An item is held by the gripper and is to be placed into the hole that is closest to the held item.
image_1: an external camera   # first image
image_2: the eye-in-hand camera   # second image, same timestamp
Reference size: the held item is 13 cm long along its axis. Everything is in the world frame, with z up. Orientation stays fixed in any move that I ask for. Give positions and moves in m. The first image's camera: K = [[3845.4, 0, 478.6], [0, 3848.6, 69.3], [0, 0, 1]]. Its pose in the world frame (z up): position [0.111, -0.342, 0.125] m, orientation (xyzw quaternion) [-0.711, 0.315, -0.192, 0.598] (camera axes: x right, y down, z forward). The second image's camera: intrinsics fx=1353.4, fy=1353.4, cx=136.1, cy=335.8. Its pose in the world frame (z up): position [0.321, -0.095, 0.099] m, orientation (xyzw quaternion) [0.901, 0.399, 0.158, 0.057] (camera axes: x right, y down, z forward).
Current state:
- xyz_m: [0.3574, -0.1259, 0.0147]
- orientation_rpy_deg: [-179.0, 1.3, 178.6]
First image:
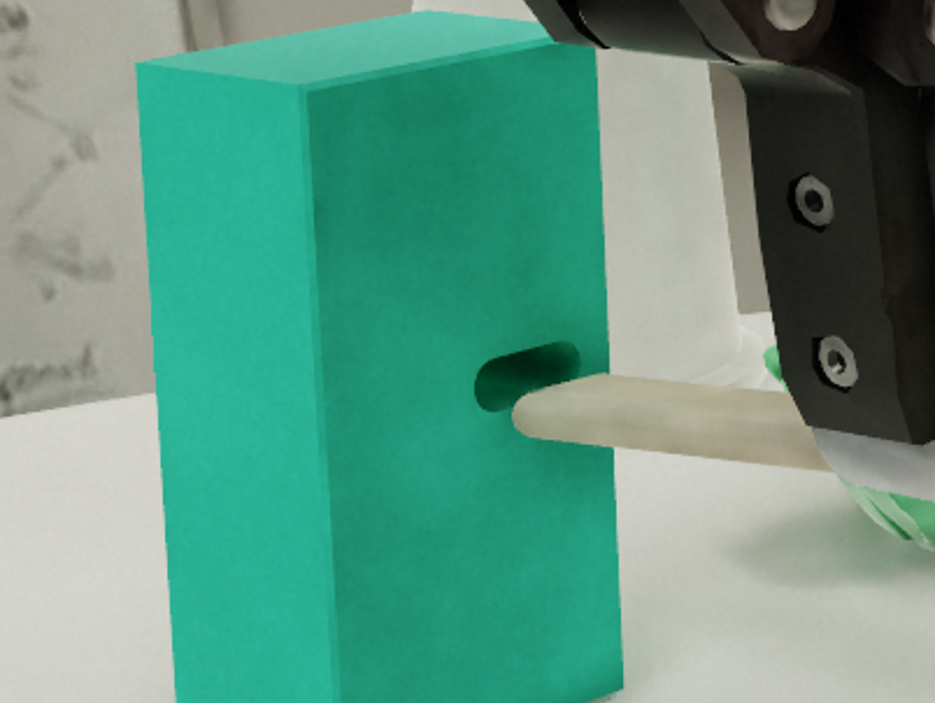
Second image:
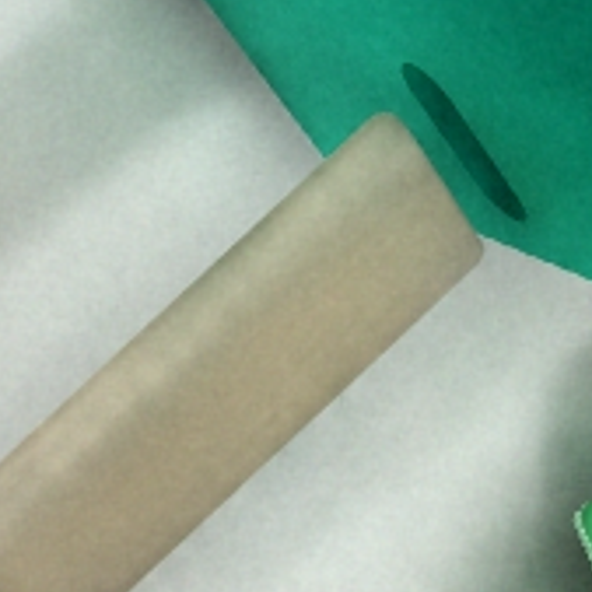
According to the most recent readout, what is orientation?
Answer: [-179.0, 1.3, 178.6]
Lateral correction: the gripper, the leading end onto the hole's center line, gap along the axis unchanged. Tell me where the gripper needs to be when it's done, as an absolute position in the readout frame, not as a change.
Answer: [0.3554, -0.1259, 0.0179]
